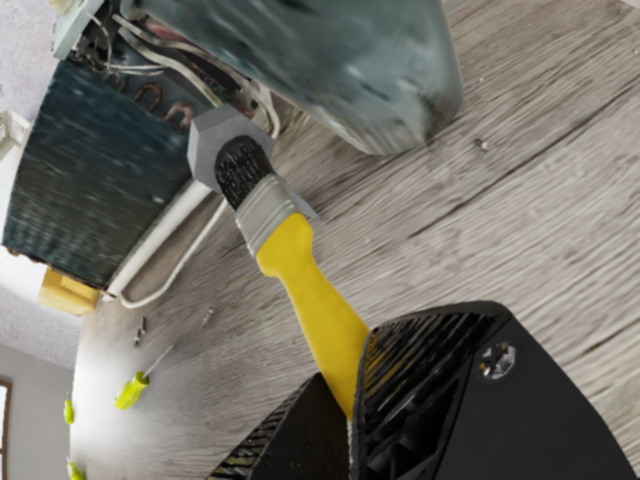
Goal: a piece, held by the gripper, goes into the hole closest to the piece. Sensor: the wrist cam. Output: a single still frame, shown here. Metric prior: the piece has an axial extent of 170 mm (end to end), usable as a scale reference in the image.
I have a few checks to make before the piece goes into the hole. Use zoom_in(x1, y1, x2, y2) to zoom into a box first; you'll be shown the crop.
zoom_in(130, 100, 390, 360)
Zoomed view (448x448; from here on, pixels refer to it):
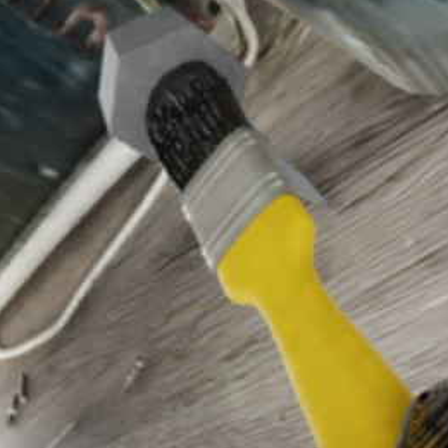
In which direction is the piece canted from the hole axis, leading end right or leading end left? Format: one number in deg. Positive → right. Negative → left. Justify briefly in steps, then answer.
Leading end at [185, 107]
50 mm back along its center line: [244, 217]
If it were straight, that would be at [239, 183]
The difference has a component of 3.1 px right
At about 4.41 px/mm, that's 3.1 / 4.41 = 0.7 mm
Its tail end leans asin(0.7 / 50) = 1° that way, so its leading end points left
Answer: -1
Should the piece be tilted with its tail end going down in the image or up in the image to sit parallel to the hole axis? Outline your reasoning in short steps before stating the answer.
Leading end at [185, 107]
50 mm back along its center line: [244, 217]
If it were straight, that would be at [239, 183]
The difference has a component of 36.3 px down in the image
At about 3.87 px/mm, that's 36.3 / 3.87 = 9.4 mm
Its tail end leans asin(9.4 / 50) = 11° that way, so its leading end points up in the image
Answer: Up
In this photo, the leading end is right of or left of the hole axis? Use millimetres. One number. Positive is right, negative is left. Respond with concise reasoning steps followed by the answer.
Leading end at [185, 107], hole at [180, 100]
Gap along the axis ≈ 17.8 mm
Pushed straight in, it lands at [172, 90]
Its miss has a component of 6.4 px left
Scale that way ≈ 3.04 px/mm
Offset = 6.4 / 3.04 = 2.1 mm
Answer: -2.1
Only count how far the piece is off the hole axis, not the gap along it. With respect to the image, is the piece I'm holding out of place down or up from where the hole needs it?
up
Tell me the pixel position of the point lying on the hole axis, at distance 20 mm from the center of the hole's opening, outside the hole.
[195, 121]
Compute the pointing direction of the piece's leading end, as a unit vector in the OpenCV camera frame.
[-0.46, -0.67, 0.59]
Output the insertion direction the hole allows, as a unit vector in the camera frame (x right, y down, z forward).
[-0.45, -0.53, 0.72]
